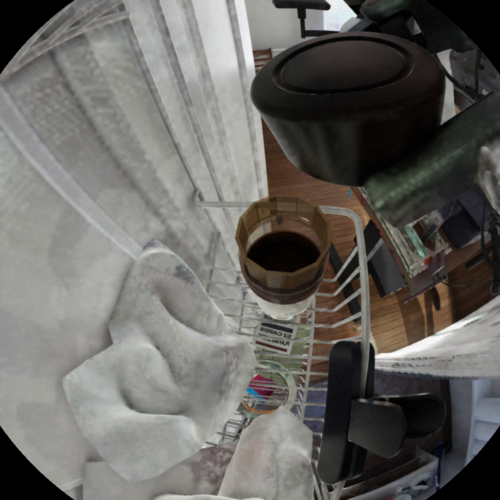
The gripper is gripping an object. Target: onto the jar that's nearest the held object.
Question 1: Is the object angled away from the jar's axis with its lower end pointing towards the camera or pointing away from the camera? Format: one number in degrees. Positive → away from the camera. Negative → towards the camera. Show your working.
If it were straight, the object would be seen about 64° from end-on
It's seen about 50° from end-on
Its top leans 64 - 50 = 14° towards the camera, so its lower end points away from the camera
Answer: 14
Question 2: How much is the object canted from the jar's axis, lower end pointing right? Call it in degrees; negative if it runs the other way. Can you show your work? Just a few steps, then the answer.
Lower end at (356,121)
10 mm back along its center line: (349,91)
If it were straight, that would be at (361,88)
The difference has a component of 13.0 px left
At about 4.08 px/mm, that's 13.0 / 4.08 = 3.2 mm
Its top leans asin(3.2 / 10) = 19° that way, so its lower end points right
Answer: 19
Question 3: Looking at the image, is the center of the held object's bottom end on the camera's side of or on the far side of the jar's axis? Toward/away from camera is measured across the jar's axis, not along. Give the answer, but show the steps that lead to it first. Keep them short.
Lower end at (356,121), jar at (283,230)
Gap along the axis ≈ 43.0 mm
Pushed straight on, it lands at (333,214)
Its miss has a component of 24.4 px away from the camera
Scale that way ≈ 2.03 px/mm
Offset = 24.4 / 2.03 = 12.0 mm
Answer: far side
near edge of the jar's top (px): (272,275)
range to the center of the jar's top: 8.3 cm
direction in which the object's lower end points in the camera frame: [0.49, 0.29, 0.82]
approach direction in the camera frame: [0.14, 0.45, 0.88]
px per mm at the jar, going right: 2.5
